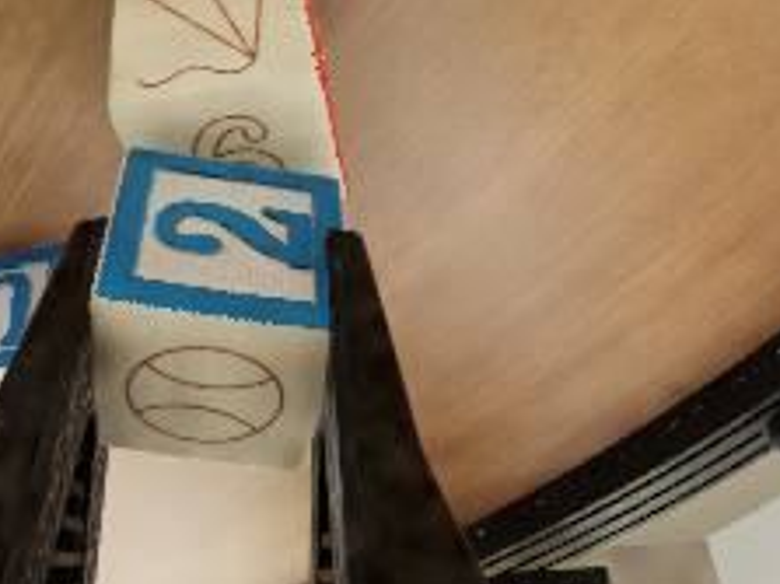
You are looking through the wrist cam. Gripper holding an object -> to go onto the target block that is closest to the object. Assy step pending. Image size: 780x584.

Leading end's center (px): (218, 237)
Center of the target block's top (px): (234, 162)
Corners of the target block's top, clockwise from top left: (102, 112), (321, 70), (351, 203), (162, 237)
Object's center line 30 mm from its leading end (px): (204, 396)
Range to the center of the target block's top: 13.6 cm
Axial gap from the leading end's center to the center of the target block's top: 6.8 mm
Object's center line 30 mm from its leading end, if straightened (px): (227, 423)
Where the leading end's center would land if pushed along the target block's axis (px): (216, 201)
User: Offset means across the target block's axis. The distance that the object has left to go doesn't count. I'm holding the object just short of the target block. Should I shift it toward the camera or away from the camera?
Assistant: I should shift it toward the camera.
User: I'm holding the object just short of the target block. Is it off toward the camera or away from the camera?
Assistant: It's off away from the camera.
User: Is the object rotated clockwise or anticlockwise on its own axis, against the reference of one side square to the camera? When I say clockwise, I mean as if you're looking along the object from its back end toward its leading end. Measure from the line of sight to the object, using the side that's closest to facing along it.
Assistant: Clockwise
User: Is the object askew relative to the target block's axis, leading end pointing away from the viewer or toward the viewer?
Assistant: Away
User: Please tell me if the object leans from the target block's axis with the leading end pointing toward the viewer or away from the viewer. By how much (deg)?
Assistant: Away, 13°
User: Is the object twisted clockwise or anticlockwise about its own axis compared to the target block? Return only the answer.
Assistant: Clockwise
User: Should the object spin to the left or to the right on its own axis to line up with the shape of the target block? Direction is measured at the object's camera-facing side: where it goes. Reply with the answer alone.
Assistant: Left
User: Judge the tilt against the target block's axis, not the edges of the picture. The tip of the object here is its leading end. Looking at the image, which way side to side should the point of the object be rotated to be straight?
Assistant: Left
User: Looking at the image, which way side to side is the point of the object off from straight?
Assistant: Right
